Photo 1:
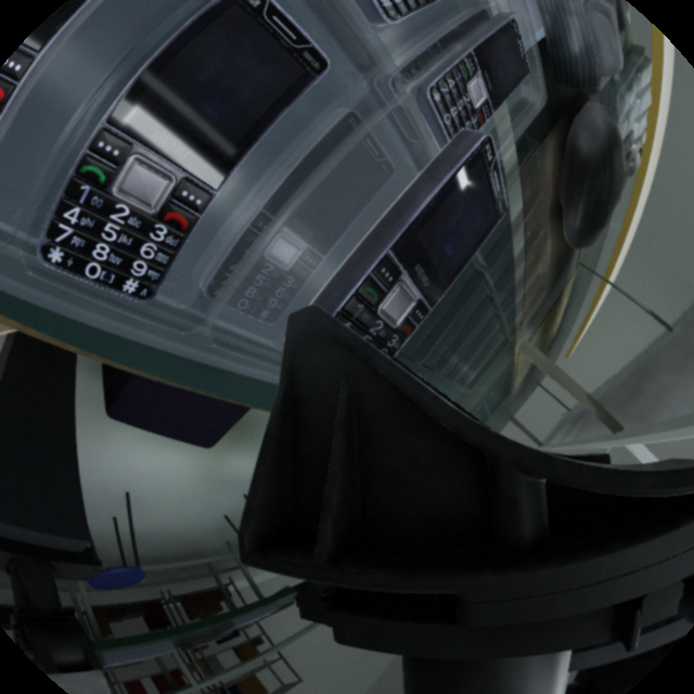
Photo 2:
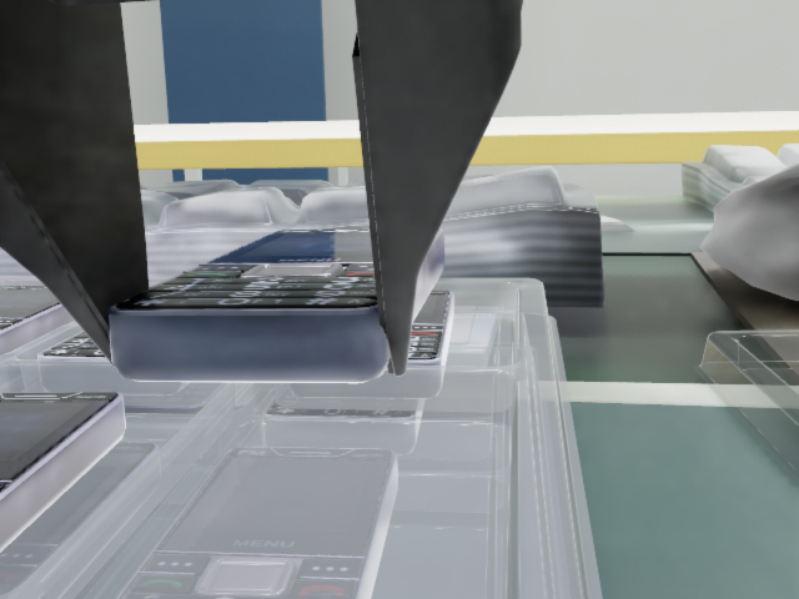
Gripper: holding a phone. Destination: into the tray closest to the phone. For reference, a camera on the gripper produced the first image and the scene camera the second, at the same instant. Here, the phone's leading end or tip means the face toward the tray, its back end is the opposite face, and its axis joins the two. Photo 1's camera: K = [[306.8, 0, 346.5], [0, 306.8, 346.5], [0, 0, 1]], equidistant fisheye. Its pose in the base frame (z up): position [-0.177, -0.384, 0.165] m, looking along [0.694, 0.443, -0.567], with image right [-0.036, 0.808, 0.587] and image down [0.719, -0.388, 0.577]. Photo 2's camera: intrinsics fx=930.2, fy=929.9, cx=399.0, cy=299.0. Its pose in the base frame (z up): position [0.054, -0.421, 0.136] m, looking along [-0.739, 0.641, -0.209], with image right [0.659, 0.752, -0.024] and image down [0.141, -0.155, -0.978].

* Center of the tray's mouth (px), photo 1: (352, 253)
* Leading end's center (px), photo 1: (402, 253)
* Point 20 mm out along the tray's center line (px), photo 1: (378, 270)
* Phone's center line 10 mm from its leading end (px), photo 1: (420, 263)
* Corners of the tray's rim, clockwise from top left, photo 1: (405, 98), (454, 205), (312, 378), (202, 338)
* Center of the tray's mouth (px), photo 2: (343, 456)
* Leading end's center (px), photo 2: (316, 318)
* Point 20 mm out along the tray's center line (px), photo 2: (339, 373)
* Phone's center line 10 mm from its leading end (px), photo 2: (314, 276)
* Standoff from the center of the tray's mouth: 30.3 mm
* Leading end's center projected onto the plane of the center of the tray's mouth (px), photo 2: (321, 439)
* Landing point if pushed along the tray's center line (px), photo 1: (358, 229)
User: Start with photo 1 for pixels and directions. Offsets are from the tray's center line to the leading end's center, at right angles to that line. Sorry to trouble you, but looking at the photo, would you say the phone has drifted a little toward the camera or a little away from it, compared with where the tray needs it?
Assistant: toward
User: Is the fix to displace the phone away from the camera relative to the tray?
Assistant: Yes
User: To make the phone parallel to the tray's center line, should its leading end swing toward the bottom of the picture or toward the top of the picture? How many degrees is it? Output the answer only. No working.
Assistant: Up, 1 degree
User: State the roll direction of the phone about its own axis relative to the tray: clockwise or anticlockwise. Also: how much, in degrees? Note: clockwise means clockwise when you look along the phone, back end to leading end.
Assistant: Clockwise, 1 degree
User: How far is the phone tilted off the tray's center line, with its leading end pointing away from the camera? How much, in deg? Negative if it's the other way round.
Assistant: 0
